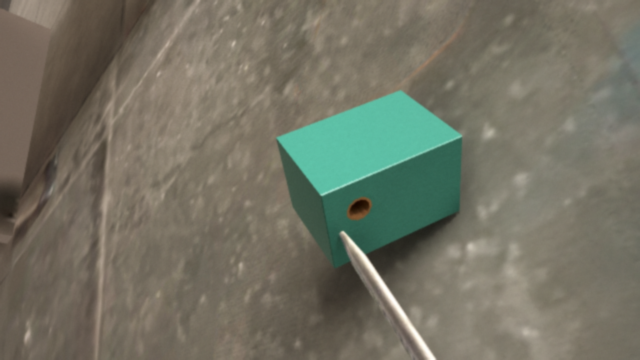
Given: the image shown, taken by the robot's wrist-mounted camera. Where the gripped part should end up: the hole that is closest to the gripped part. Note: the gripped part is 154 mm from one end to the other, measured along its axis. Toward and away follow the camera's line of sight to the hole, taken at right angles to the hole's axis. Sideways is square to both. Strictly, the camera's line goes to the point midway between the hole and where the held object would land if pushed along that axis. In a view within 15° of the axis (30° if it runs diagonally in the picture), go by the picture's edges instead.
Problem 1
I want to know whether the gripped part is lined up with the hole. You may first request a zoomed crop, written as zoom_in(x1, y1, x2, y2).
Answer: zoom_in(260, 170, 390, 300)
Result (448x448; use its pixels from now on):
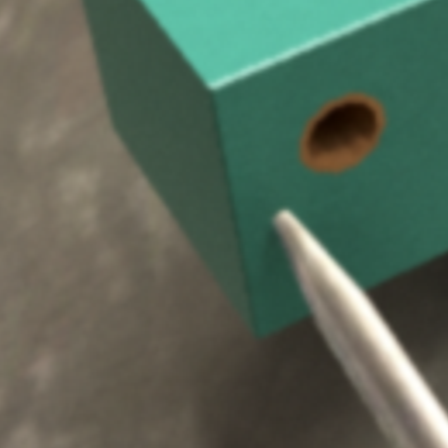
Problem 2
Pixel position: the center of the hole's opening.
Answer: [342, 134]
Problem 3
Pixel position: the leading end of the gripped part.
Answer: [282, 219]
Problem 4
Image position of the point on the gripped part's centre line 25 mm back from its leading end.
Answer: [397, 395]
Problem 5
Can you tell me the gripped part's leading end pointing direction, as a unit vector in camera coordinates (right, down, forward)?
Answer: [-0.36, -0.52, 0.78]
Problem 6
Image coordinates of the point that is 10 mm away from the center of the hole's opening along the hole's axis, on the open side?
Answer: [395, 196]
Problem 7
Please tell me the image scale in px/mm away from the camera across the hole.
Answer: 7.1
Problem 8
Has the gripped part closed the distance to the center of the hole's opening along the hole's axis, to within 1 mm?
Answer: yes
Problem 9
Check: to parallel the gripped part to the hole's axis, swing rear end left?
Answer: no
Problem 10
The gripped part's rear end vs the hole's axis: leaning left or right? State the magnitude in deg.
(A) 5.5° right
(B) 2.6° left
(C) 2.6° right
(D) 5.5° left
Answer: B
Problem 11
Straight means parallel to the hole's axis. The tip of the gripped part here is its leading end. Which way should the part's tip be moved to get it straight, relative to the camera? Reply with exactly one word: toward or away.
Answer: toward
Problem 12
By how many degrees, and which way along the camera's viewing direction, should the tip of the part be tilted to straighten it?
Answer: 3.3° toward the camera
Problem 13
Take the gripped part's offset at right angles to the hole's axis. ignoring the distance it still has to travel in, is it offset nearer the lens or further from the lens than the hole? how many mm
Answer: further from the lens, 3.3 mm
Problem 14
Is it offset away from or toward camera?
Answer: Away
